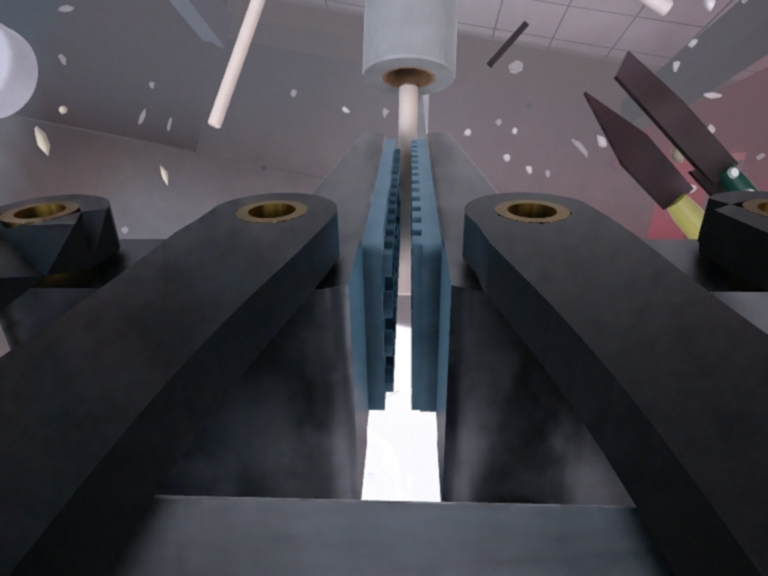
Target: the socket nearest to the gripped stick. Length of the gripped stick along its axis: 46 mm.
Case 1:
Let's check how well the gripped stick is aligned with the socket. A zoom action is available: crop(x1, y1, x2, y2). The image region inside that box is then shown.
crop(320, 40, 550, 270)
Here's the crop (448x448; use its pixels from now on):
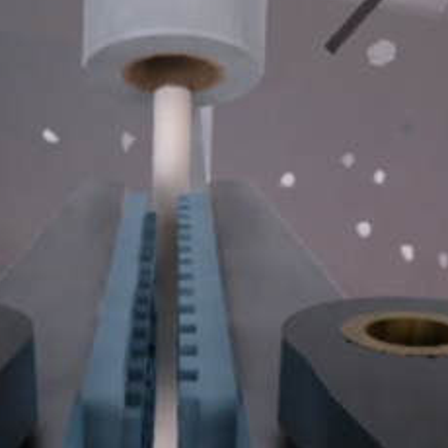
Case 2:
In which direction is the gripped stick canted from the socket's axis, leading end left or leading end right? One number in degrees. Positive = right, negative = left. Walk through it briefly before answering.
Leading end at [172, 89]
30 mm back along its center line: [167, 355]
If it were straight, that would be at [163, 354]
The difference has a component of 4.2 px right
At about 8.89 px/mm, that's 4.2 / 8.89 = 0.5 mm
Its rear end leans asin(0.5 / 30) = 1° that way, so its leading end points left
Final answer: -1
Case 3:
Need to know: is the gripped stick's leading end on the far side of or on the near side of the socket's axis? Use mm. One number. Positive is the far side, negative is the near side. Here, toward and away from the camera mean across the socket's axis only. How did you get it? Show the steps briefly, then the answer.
Leading end at [172, 89], socket at [172, 74]
Gap along the axis ≈ 0.2 mm
Pushed straight in, it lands at [172, 87]
Its miss has a component of 13.1 px to the far side
Scale that way ≈ 3.7 px/mm
Offset = 13.1 / 3.7 = 3.5 mm
Final answer: +3.5
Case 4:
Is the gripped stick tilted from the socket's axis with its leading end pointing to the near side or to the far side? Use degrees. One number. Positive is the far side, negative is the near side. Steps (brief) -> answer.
If it were straight, the gripped stick would be seen about 68° from end-on
It's seen about 69° from end-on
Its rear end leans 69 - 68 = 1° to the far side, so its leading end points to the near side
Final answer: -1
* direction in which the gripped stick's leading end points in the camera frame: [0.02, -1.00, -0.01]
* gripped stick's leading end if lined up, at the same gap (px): [172, 76]
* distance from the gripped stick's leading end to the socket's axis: 3.5 mm
